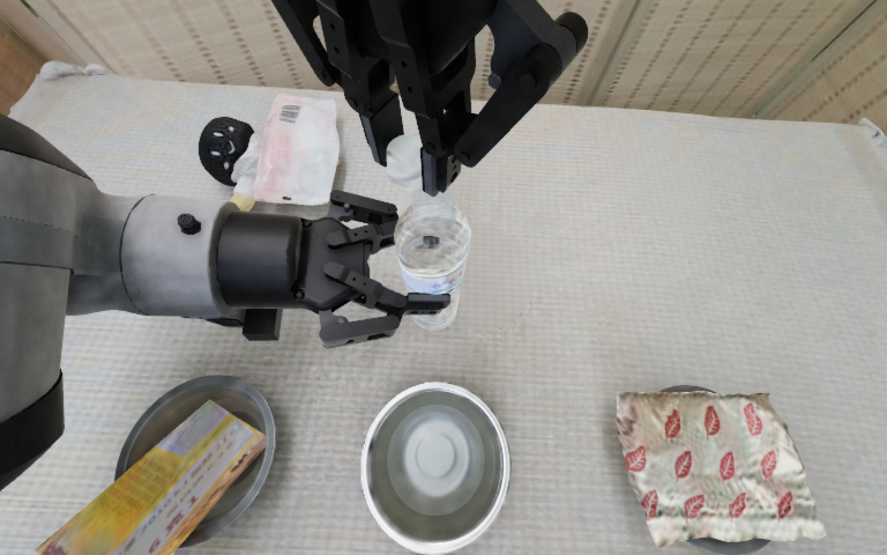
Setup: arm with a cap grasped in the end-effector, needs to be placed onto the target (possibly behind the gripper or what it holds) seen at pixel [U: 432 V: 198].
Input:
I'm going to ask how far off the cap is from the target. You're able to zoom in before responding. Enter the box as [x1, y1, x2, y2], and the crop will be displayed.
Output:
[340, 110, 490, 260]
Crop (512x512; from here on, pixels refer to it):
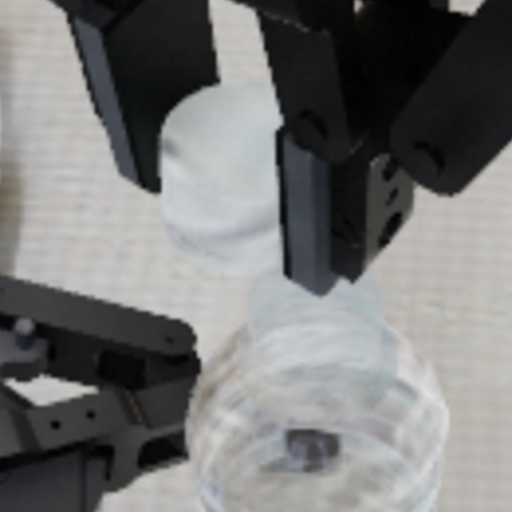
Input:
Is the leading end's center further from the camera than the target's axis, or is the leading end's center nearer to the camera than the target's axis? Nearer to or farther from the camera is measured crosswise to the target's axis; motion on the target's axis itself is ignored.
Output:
Further
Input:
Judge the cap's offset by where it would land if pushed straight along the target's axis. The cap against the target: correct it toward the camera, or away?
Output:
toward the camera
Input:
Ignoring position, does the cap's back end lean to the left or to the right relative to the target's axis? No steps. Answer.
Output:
Right
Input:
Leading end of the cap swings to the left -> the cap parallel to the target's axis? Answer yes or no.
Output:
No
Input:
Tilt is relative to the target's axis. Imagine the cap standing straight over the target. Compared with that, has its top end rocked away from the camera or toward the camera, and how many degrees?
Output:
Away from the camera, 5.8 degrees.
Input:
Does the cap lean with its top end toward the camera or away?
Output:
away
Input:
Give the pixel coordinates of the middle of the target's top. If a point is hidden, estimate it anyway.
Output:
(316, 302)
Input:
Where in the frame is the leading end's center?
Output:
(248, 213)
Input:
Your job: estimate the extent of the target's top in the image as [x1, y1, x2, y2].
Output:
[247, 246, 385, 359]
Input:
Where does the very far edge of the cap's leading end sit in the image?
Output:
(245, 153)
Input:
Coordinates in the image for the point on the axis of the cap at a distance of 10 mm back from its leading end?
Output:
(249, 167)
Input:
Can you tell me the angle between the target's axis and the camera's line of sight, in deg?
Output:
37.3
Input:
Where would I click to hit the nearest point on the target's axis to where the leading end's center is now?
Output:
(316, 265)
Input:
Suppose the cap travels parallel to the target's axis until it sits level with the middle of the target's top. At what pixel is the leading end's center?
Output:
(251, 251)
